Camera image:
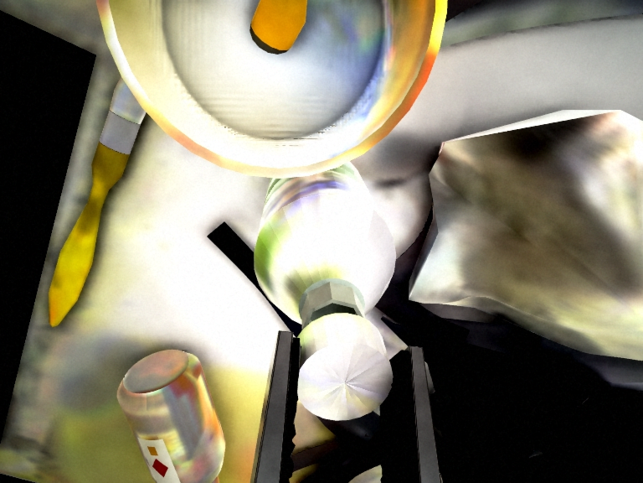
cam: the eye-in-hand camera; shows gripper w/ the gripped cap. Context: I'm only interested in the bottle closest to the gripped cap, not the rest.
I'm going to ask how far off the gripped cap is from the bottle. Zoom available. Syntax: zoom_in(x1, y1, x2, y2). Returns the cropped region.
zoom_in(250, 260, 410, 420)
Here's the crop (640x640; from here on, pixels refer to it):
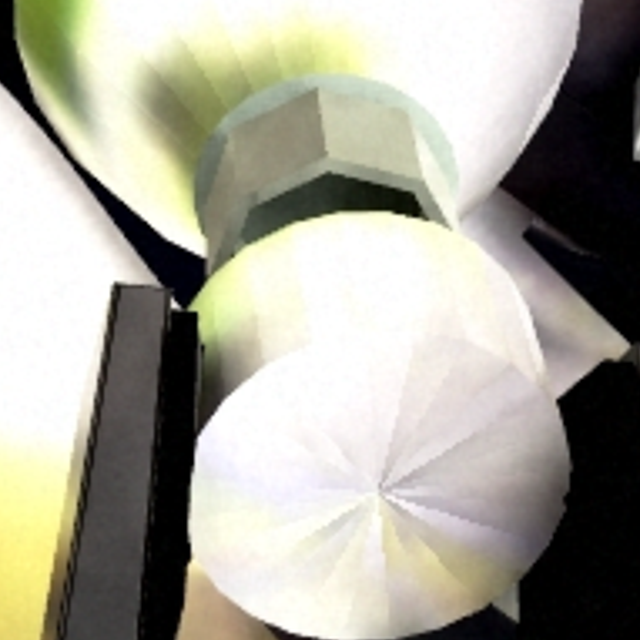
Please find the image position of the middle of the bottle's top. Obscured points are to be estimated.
(336, 269)
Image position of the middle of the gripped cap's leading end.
(349, 351)
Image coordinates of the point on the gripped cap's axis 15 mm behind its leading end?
(375, 479)
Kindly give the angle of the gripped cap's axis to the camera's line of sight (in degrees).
38 degrees
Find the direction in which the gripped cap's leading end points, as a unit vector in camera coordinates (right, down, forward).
[-0.09, -0.39, 0.92]
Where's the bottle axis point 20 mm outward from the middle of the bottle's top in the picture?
(354, 414)
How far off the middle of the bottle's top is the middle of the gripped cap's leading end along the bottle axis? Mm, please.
17.8 mm
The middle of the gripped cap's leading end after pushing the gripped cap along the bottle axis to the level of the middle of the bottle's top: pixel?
(333, 227)
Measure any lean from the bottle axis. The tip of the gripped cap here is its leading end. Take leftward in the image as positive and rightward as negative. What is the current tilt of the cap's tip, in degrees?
3°
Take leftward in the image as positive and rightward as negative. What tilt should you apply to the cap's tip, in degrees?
-3°
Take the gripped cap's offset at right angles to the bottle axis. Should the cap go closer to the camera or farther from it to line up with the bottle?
Farther
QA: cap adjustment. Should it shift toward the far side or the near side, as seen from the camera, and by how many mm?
Far side, 4.5 mm
